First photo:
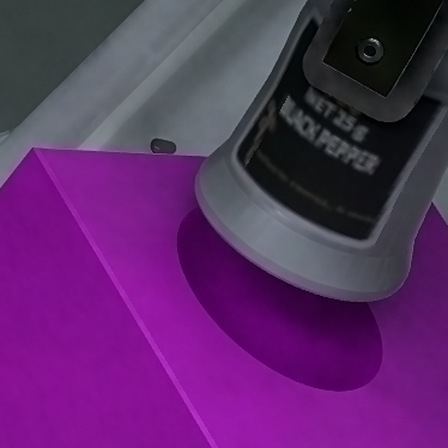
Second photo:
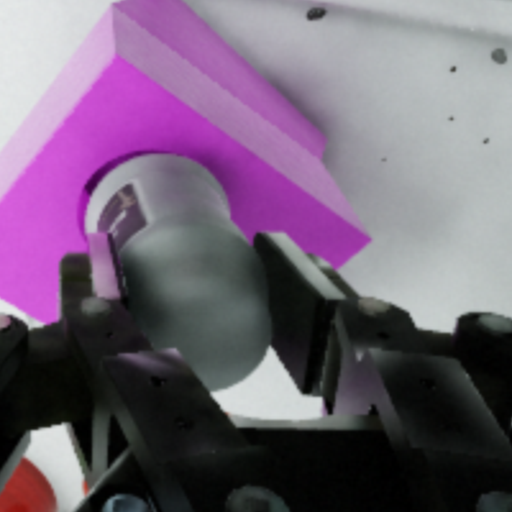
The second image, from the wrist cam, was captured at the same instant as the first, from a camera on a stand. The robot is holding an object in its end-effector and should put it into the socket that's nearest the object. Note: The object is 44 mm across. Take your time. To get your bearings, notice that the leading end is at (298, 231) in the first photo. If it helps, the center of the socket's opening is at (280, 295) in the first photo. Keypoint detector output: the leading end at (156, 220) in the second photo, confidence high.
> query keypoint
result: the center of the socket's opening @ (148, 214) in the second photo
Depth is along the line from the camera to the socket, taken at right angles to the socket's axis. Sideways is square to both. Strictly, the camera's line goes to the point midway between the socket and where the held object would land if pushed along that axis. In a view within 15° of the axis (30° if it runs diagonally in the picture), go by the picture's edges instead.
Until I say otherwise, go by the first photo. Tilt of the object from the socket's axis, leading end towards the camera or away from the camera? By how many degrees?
Towards, 3°
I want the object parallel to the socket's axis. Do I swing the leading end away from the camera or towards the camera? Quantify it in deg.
Away, 3°
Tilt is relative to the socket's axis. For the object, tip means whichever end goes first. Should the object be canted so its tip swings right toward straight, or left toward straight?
Left
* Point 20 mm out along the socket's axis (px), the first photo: (341, 226)
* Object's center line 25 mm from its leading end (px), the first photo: (356, 125)
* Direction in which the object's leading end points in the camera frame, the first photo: [-0.40, 0.77, 0.49]
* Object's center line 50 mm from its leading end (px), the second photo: (188, 297)
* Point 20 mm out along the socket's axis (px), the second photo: (152, 248)
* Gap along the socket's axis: 13 mm
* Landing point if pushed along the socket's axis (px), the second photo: (153, 200)
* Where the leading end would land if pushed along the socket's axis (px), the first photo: (260, 275)
